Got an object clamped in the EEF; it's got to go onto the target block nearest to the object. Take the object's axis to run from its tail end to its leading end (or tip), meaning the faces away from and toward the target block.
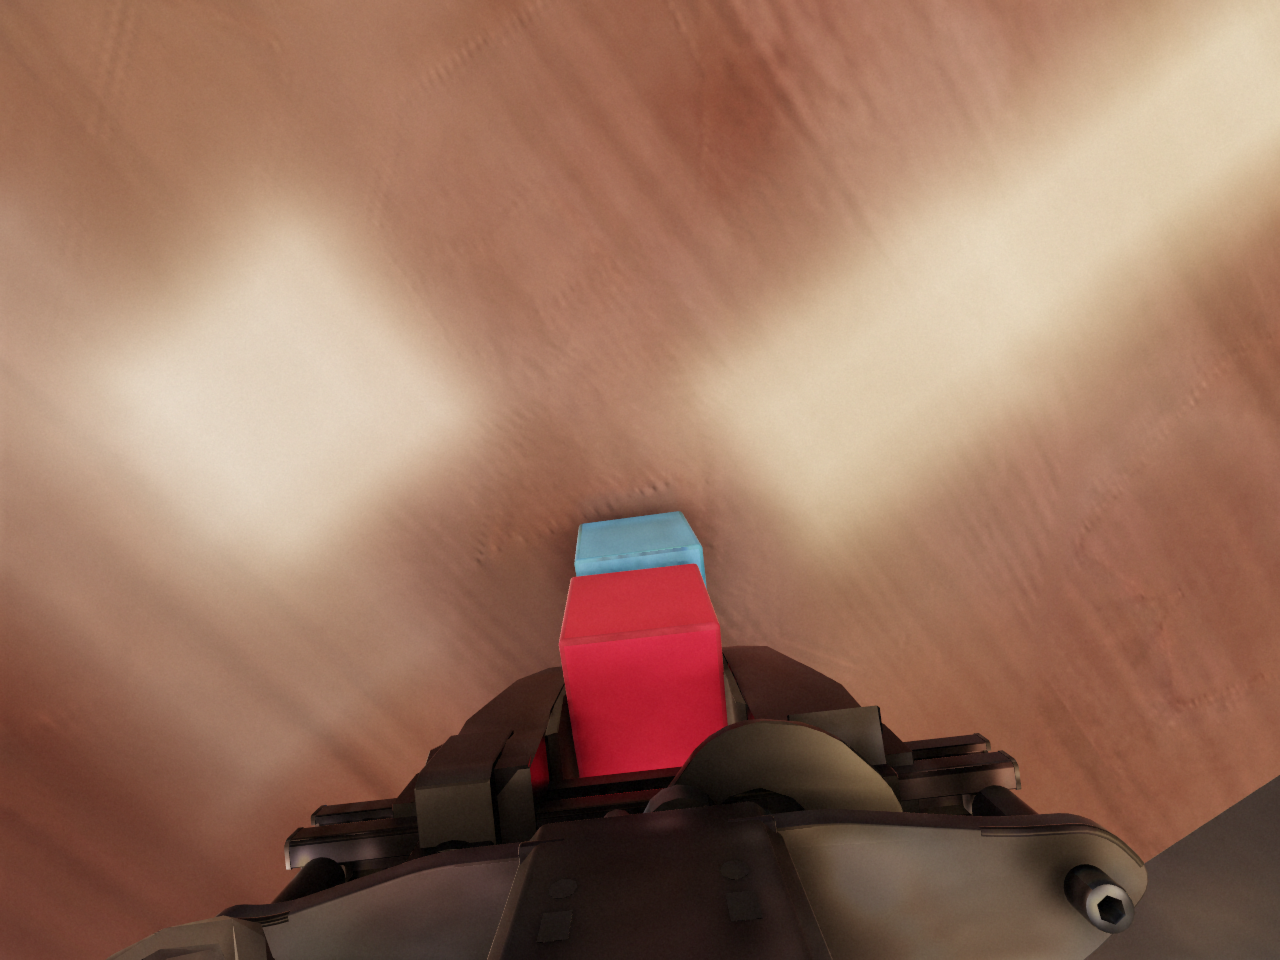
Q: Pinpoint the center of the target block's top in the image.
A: (654, 672)
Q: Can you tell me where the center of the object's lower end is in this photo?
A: (648, 690)
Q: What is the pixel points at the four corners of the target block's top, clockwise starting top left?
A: (572, 560), (703, 541), (728, 772), (609, 790)
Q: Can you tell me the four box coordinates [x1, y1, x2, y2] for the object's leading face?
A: [569, 562, 718, 806]
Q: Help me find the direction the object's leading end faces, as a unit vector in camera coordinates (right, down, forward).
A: [-0.03, -0.24, 0.97]
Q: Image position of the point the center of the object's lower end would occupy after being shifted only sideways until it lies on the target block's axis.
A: (654, 675)
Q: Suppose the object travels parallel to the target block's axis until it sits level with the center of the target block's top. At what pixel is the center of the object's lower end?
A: (647, 687)
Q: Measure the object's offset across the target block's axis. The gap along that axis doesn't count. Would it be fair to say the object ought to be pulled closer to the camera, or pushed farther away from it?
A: pulled
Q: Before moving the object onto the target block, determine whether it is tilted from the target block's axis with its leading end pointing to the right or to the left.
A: Right
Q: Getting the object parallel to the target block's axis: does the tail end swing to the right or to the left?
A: Right
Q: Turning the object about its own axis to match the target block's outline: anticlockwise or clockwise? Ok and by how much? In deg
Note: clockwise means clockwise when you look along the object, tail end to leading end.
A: Anticlockwise, 1°
